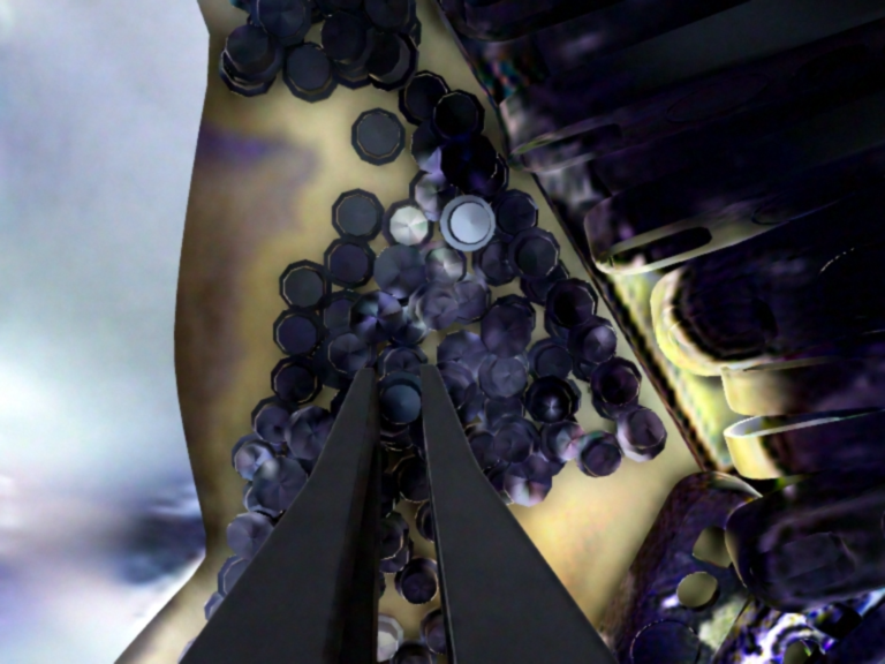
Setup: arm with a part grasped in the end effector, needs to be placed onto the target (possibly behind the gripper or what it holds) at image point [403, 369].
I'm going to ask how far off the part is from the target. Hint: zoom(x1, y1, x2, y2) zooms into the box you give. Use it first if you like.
zoom(340, 300, 480, 440)
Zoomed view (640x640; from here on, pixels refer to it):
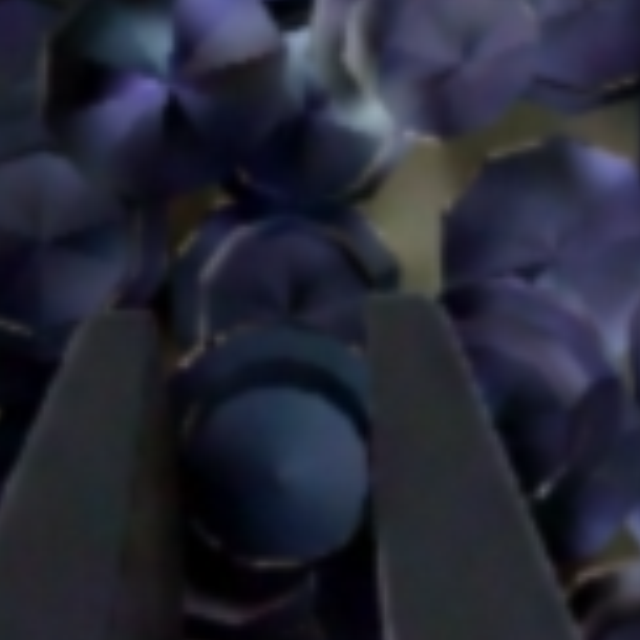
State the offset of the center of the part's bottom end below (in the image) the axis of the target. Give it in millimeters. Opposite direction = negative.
4.7
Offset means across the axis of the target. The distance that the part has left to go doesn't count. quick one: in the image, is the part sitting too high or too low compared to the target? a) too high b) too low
b
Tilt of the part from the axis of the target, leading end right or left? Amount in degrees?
Right, 3°
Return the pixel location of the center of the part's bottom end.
[278, 442]
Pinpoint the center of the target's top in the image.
[289, 317]
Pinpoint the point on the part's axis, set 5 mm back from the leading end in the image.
[277, 475]
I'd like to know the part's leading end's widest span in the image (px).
258 px
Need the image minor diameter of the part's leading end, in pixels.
240 px
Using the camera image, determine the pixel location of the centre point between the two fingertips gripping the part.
[269, 370]
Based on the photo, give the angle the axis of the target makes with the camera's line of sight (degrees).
14°
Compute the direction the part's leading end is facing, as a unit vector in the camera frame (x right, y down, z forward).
[-0.05, -0.22, 0.97]
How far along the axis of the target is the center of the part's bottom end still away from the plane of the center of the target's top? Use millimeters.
Unclear when looking along the axis: roughly 0 to 15 mm. A look from the side would settle it.
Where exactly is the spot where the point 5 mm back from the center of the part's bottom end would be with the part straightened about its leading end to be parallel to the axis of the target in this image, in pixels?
[282, 470]
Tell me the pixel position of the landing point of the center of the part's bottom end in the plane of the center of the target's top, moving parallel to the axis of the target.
[273, 402]
